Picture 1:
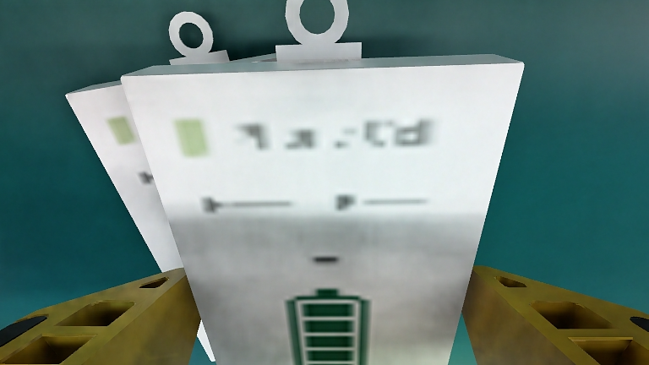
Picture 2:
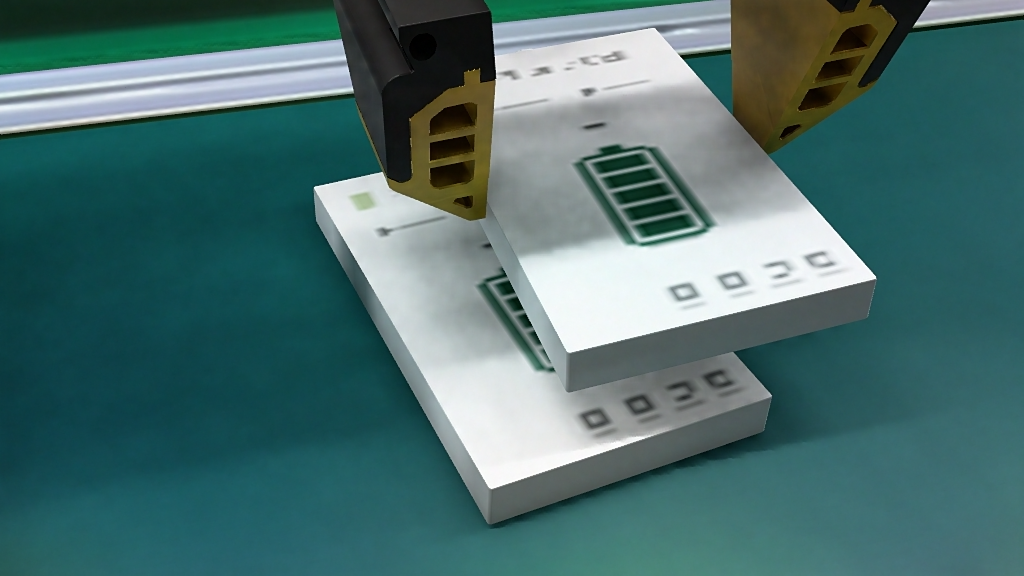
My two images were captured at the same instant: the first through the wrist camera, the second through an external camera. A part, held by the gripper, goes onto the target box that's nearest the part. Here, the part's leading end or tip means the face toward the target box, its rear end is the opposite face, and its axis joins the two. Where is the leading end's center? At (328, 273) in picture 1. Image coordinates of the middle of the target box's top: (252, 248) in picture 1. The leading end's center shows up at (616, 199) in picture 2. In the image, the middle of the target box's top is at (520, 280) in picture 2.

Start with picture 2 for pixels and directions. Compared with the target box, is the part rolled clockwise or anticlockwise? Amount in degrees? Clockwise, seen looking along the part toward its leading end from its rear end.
7° clockwise

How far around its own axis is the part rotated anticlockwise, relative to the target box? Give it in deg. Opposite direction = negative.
-7

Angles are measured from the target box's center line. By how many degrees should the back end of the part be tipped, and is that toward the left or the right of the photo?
3°, toward the right.

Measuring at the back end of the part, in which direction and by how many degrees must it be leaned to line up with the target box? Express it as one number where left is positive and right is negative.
-3°

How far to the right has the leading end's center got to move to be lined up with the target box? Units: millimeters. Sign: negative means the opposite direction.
-24.8

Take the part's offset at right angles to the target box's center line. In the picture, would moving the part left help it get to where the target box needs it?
Yes

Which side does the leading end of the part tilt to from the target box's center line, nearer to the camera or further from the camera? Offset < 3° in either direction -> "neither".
neither

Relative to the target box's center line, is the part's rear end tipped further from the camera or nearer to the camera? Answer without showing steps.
Nearer

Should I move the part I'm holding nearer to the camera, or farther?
I should move it nearer.
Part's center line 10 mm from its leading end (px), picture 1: (327, 298)
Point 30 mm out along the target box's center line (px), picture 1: (236, 313)
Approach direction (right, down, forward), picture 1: [-0.03, -0.48, 0.88]
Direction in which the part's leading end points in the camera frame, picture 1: [0.02, -0.48, 0.88]
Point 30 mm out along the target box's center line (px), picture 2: (525, 191)
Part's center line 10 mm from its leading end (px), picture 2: (618, 169)
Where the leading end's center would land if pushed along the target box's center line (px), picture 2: (610, 256)
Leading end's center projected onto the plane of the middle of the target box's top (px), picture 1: (326, 236)

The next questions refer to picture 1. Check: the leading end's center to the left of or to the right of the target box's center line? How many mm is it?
27.5 mm right

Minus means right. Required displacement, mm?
27.5 mm
